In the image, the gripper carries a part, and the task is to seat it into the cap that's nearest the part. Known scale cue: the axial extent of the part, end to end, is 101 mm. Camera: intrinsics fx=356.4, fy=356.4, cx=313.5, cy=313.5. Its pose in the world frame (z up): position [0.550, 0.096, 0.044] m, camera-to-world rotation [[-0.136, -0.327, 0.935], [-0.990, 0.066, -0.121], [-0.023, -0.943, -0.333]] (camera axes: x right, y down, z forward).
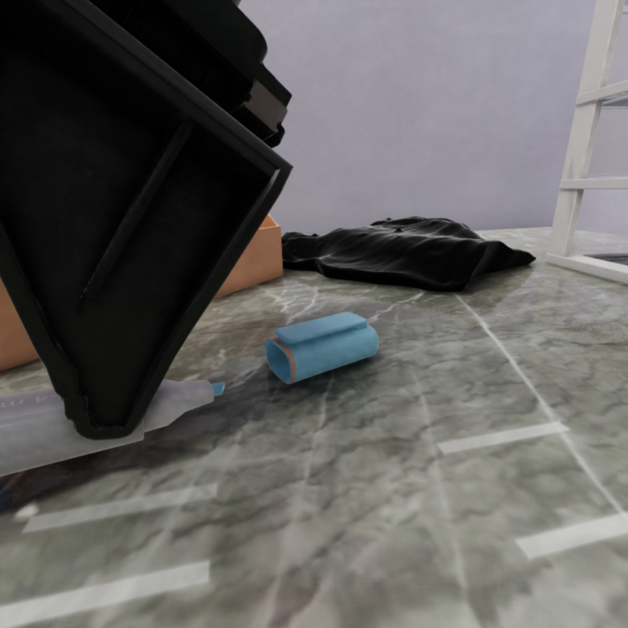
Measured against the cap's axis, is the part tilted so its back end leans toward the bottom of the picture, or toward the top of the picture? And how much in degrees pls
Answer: Up, 5°
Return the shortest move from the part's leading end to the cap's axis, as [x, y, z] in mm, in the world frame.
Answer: [8.2, 3.7, -1.2]
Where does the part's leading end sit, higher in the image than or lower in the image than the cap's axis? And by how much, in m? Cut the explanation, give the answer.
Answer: Lower, 0.003 m
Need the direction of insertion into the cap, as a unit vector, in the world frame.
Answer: [0.41, -0.91, 0.00]
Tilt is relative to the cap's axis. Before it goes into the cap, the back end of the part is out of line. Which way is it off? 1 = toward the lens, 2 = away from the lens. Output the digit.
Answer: 1
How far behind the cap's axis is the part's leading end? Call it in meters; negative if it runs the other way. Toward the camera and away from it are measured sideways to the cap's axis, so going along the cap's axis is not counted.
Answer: -0.008
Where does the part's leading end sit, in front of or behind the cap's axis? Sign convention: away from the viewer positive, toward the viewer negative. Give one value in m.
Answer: -0.008
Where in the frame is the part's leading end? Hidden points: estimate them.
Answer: (226, 386)
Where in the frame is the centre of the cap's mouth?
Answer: (277, 360)
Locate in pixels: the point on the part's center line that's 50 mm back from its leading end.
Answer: (43, 423)
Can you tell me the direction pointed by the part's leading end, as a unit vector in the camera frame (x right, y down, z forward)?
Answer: [0.82, -0.08, 0.57]
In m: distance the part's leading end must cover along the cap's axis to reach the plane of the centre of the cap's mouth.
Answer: 0.024 m
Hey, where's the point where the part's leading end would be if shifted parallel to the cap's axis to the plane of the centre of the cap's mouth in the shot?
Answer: (288, 366)
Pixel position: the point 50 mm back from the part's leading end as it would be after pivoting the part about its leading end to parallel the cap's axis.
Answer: (49, 440)
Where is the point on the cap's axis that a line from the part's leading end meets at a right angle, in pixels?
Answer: (218, 378)
